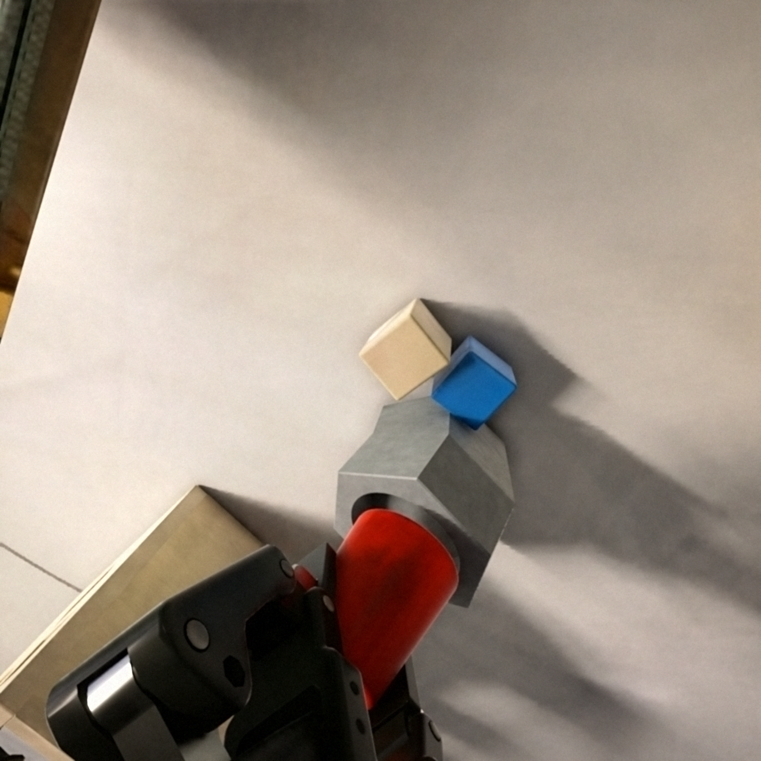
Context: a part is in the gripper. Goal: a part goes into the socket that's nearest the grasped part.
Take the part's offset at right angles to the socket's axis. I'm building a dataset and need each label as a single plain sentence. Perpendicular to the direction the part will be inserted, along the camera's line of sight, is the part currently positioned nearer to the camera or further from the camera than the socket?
It is positioned nearer to the camera.
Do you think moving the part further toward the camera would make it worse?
Yes
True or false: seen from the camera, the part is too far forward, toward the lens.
True
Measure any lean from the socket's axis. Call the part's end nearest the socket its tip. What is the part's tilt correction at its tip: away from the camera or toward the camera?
The tip needs 3° away from the camera.
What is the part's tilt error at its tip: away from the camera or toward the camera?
The tip is off by 3° toward the camera.
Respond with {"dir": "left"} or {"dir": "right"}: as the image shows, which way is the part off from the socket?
{"dir": "right"}
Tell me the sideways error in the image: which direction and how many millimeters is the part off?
Right, 3.8 mm
